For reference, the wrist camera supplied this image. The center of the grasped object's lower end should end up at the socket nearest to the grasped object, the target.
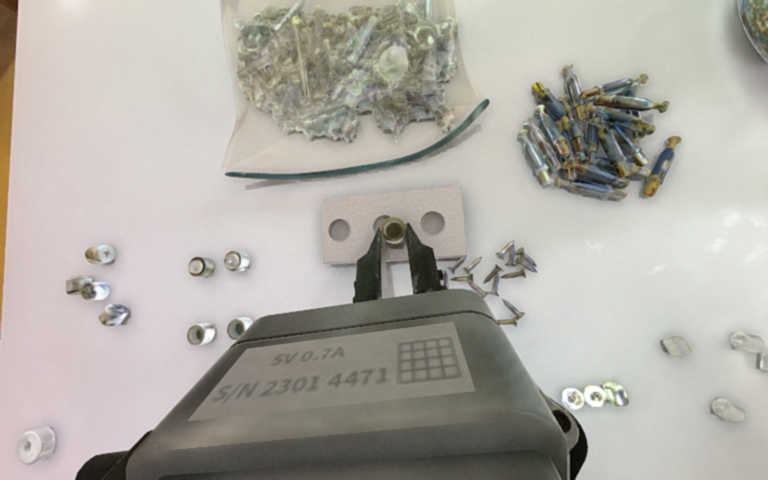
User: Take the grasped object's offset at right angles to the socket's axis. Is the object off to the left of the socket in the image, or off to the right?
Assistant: It's off to the right.
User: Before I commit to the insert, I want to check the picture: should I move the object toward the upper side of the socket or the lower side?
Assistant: Move it toward the upper side in the picture.
